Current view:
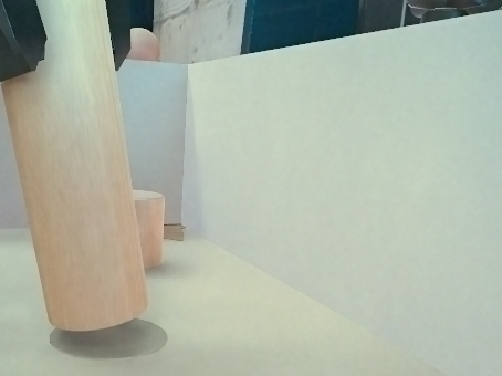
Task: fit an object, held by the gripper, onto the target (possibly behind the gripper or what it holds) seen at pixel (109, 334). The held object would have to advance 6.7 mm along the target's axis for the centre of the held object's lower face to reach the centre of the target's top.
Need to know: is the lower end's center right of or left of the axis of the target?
left
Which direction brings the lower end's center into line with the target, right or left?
right
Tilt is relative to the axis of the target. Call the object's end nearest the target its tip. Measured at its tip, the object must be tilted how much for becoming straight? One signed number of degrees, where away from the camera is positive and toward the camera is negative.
-2°
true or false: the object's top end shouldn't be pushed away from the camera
false
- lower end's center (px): (99, 310)
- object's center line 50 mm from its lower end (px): (69, 137)
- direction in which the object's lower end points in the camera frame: [0.11, 0.95, 0.30]
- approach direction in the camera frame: [-0.05, 0.97, 0.25]
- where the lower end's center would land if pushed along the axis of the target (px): (99, 332)
